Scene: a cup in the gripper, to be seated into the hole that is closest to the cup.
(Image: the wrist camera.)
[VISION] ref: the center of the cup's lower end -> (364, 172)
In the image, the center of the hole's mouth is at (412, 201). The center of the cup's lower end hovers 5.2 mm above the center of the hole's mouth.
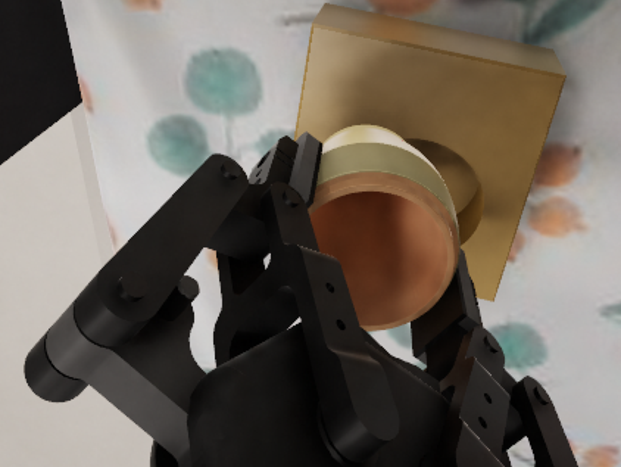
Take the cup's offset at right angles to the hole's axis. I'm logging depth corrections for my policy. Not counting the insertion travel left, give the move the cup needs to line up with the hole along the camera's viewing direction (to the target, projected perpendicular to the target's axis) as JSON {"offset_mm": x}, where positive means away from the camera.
{"offset_mm": 13.1}

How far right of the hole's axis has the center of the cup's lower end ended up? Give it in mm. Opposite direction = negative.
-19.9

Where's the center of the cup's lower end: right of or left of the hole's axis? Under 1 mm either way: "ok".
Left

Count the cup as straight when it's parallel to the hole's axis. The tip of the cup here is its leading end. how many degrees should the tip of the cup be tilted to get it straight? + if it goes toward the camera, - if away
+3°

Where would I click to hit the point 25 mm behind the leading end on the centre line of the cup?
(366, 206)

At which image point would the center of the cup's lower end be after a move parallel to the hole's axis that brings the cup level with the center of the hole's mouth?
(366, 165)
